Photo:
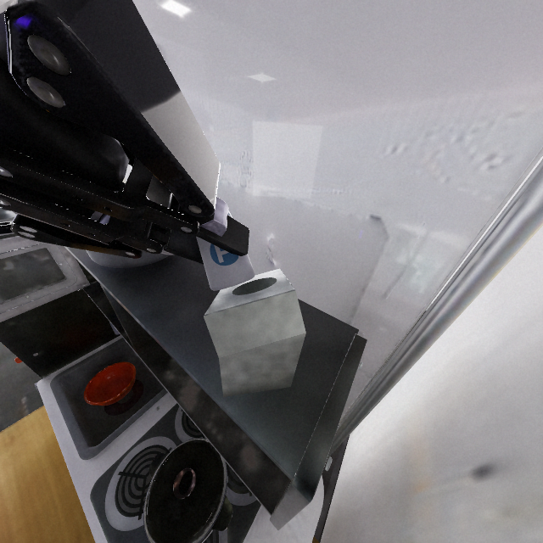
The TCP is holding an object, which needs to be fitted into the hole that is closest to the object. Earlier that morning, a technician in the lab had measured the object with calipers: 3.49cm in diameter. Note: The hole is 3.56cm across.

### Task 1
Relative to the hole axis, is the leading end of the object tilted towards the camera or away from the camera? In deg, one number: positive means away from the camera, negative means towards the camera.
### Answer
-7.1
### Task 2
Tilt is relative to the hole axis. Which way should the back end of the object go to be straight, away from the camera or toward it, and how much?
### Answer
Toward the camera, 7.1 degrees.
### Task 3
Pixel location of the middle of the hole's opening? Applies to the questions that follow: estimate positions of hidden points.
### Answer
(254, 285)
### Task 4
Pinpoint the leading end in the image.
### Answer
(234, 283)
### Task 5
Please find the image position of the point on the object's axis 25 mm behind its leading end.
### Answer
(223, 252)
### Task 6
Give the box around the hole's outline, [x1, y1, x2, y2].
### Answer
[232, 277, 276, 295]
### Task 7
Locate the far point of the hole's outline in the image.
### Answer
(252, 280)
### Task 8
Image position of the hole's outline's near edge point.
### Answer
(257, 291)
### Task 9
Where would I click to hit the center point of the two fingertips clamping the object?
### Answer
(229, 248)
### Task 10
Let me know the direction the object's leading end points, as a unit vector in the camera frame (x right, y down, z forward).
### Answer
[0.30, 0.95, 0.09]
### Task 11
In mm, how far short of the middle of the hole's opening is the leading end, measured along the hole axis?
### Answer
5.5 mm
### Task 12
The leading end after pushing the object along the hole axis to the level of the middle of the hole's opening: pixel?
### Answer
(236, 290)
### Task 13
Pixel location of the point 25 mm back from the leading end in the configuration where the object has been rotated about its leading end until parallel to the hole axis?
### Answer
(224, 252)
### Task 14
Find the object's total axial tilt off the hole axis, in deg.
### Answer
7.2°
